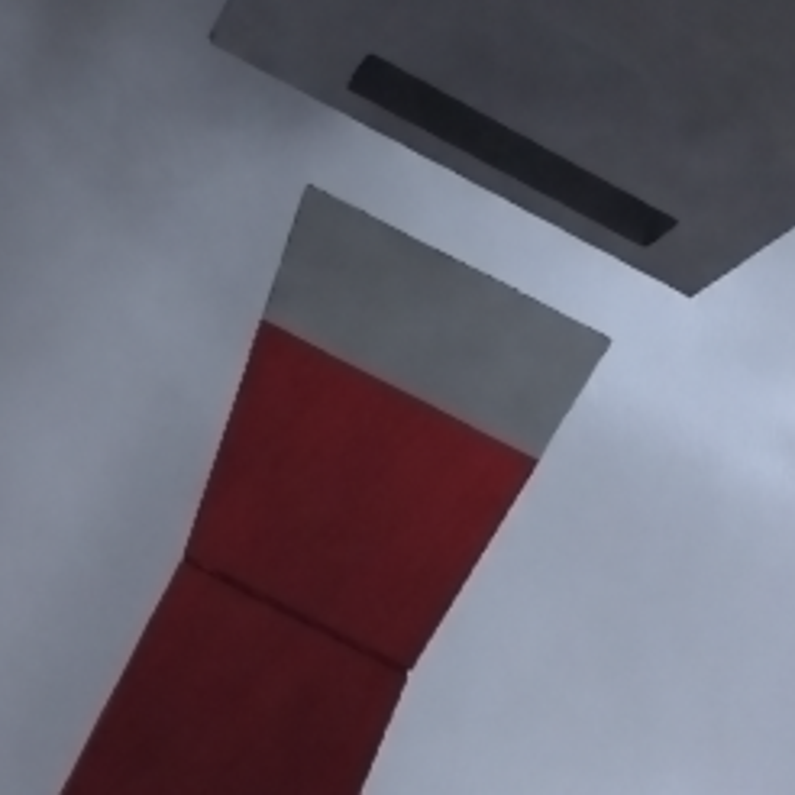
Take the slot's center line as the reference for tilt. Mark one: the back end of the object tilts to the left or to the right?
left
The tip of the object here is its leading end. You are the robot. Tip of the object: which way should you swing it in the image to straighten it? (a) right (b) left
b
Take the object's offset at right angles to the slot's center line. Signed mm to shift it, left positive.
-2.7 mm
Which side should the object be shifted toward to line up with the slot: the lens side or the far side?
the lens side
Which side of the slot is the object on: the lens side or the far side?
the far side
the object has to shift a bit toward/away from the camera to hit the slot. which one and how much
toward, 6.5 mm
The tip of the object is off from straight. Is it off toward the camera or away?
toward
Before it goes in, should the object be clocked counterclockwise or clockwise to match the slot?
clockwise
